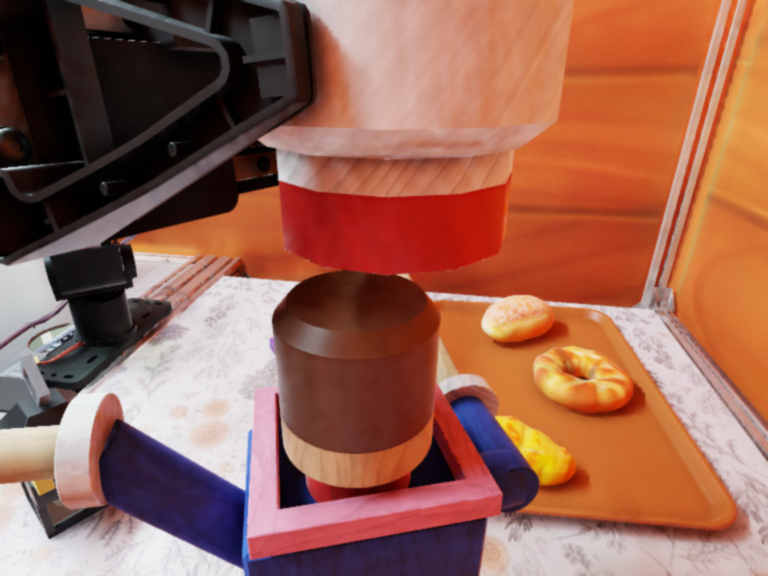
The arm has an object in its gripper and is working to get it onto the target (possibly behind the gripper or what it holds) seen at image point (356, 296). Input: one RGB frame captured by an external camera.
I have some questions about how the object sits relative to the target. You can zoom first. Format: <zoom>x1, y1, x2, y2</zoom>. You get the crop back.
<zoom>110, 0, 570, 460</zoom>
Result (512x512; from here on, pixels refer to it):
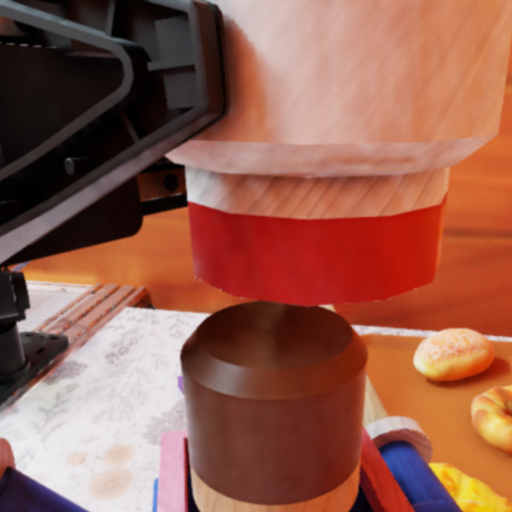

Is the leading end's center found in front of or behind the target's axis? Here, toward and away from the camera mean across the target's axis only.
Behind

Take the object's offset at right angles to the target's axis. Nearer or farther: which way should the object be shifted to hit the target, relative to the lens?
Nearer

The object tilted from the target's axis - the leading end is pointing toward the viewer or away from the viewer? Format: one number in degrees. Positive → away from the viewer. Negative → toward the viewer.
-1

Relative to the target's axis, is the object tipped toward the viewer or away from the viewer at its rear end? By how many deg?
1° away

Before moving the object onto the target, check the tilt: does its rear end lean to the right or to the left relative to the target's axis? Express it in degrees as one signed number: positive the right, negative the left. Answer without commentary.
-1

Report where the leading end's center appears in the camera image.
(314, 260)

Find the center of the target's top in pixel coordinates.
(274, 330)

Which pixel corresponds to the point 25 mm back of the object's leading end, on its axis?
(315, 149)

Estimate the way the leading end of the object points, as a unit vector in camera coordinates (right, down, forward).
[0.00, 0.92, 0.40]

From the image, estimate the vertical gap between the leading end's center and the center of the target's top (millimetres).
17.3

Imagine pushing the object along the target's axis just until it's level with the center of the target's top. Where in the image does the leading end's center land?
(313, 326)
